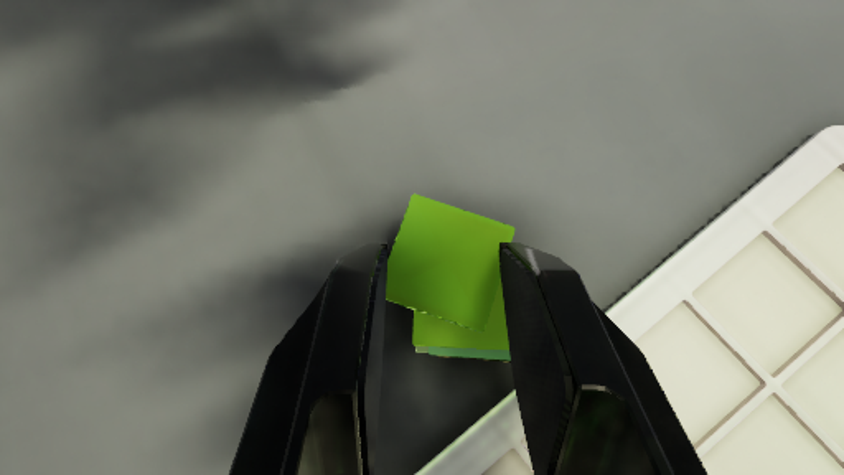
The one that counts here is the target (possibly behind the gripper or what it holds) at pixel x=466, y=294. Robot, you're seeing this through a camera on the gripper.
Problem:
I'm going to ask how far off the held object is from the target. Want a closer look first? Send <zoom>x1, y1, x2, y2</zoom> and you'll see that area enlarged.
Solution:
<zoom>300, 120, 600, 420</zoom>
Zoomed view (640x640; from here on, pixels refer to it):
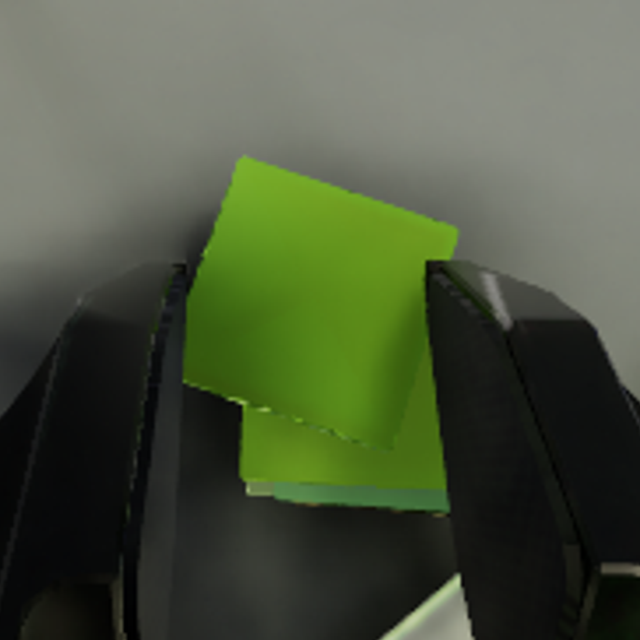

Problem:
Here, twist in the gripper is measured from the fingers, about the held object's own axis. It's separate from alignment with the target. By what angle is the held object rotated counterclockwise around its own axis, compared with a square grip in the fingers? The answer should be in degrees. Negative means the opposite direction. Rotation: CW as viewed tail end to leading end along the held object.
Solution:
-17

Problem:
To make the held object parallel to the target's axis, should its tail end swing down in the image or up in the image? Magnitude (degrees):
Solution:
Hard to tell from this view: probably between 5 degrees up and 26 degrees down. A closer look or another angle would help.

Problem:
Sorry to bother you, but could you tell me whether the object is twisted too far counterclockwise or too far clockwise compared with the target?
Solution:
Clockwise

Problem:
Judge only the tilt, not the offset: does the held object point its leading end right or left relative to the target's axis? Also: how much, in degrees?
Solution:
Hard to tell from this view: somewhere between 27 degrees left and 3 degrees right. A closer look or another angle would help.

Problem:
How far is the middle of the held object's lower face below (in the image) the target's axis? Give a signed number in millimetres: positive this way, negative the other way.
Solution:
-7.0

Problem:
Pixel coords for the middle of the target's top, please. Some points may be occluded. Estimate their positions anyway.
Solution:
[356, 370]

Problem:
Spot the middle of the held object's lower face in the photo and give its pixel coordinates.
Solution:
[311, 303]

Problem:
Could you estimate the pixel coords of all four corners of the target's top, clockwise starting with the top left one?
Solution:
[249, 258], [470, 263], [471, 492], [238, 482]

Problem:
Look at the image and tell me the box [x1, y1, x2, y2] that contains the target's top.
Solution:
[238, 258, 471, 492]

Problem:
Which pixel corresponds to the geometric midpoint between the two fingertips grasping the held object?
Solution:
[310, 287]

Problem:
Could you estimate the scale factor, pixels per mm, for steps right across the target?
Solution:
8.5

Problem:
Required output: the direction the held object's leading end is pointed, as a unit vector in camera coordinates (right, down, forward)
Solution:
[-0.03, 0.23, 0.97]

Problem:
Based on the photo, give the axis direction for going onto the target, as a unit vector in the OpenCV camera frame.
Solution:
[0.08, 0.24, 0.97]

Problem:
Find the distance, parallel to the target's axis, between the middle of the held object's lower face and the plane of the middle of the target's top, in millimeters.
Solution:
Unclear when looking along the axis: roughly 0 to 10 mm. A side view would help.

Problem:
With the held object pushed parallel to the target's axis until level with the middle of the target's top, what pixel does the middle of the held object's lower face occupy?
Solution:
[313, 313]
